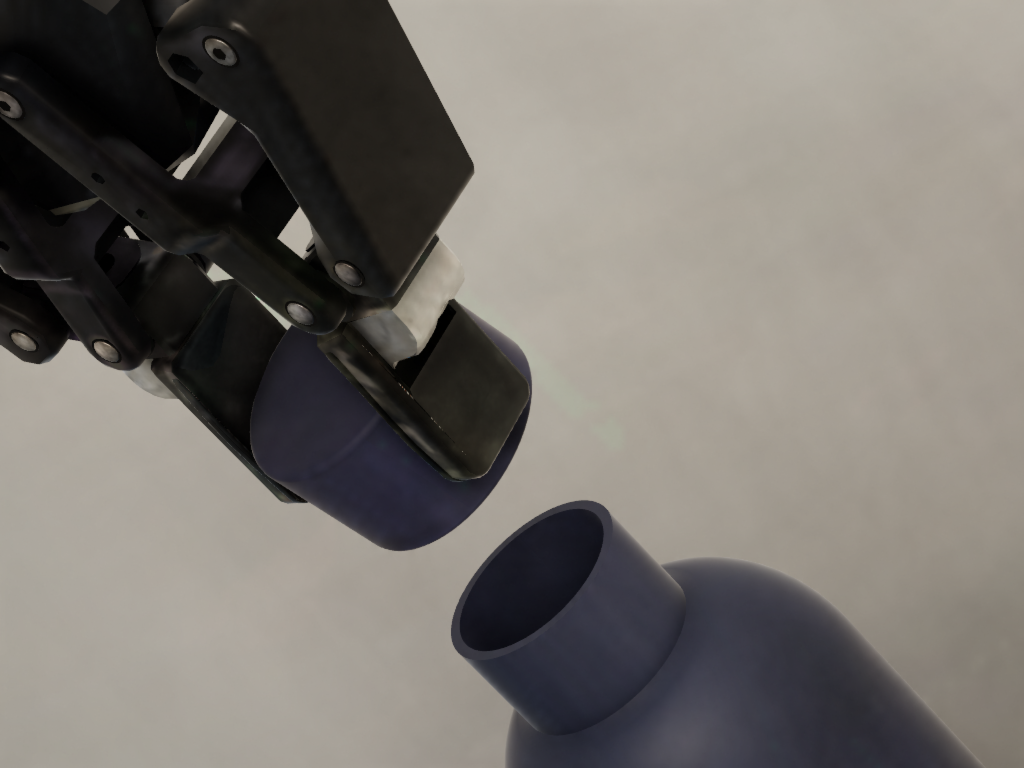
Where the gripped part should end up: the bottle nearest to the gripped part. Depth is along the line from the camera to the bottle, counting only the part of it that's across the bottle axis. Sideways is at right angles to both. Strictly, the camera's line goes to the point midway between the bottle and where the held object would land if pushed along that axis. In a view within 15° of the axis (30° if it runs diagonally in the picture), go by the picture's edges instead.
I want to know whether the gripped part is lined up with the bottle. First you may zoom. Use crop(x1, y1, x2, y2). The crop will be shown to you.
crop(320, 198, 890, 768)
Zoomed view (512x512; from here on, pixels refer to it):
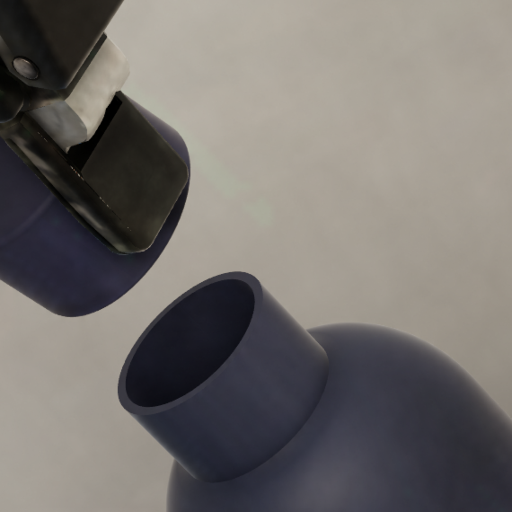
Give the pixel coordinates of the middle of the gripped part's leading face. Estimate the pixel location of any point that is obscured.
(114, 221)
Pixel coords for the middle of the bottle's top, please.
(189, 342)
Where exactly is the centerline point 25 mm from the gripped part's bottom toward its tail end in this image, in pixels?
(20, 158)
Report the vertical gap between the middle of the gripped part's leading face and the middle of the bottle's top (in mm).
30.4 mm
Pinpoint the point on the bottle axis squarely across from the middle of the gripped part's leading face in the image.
(91, 241)
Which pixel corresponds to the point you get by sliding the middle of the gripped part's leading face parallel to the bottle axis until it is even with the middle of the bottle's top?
(211, 322)
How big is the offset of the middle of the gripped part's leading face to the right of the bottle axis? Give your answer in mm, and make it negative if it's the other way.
5.9
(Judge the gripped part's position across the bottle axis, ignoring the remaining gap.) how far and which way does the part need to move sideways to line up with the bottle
5.9 mm left
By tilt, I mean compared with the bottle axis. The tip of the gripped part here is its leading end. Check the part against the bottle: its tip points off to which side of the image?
Right
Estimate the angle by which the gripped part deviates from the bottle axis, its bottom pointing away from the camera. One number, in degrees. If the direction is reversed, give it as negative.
8
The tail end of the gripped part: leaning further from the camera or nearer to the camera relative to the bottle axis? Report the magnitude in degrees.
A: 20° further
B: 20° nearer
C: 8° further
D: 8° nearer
D
